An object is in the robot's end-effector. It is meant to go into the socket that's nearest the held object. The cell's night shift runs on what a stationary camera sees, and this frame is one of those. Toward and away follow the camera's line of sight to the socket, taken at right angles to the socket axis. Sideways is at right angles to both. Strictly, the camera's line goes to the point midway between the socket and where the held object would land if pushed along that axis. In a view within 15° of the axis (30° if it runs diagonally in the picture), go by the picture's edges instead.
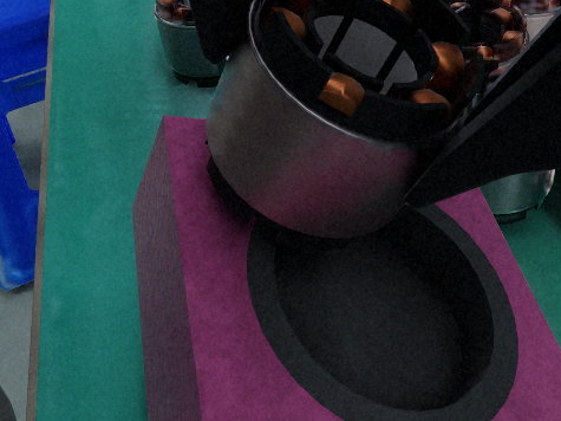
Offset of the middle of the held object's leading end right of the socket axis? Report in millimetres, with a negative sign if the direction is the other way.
-29.0
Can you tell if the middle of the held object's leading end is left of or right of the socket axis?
left
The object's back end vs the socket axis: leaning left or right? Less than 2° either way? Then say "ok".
ok
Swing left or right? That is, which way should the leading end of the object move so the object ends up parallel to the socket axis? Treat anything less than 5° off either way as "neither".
neither
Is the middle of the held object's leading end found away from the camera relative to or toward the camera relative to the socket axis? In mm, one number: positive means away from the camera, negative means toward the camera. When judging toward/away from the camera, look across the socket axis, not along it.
6.8
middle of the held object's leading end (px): (297, 166)
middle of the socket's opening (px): (387, 287)
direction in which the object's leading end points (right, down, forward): [-0.36, 0.69, 0.63]
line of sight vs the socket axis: 42°
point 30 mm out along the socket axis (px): (460, 198)
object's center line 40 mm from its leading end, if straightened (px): (377, 23)
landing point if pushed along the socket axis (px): (287, 185)
